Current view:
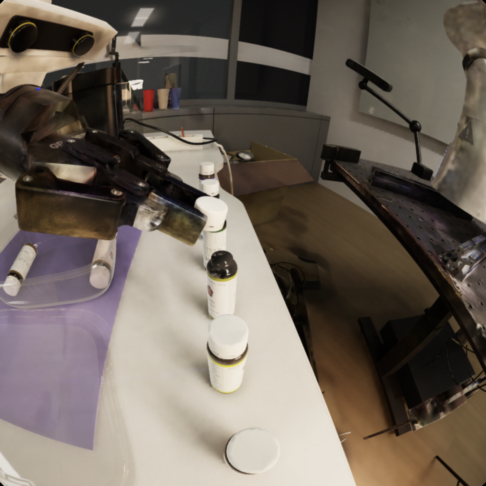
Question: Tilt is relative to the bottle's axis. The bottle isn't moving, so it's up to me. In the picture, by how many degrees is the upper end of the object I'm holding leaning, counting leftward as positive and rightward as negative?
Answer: -12.4°
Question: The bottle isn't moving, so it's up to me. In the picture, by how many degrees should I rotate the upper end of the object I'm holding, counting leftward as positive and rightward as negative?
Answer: 12.4°
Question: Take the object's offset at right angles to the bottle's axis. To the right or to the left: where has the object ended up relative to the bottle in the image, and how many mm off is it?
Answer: To the left, 10 mm
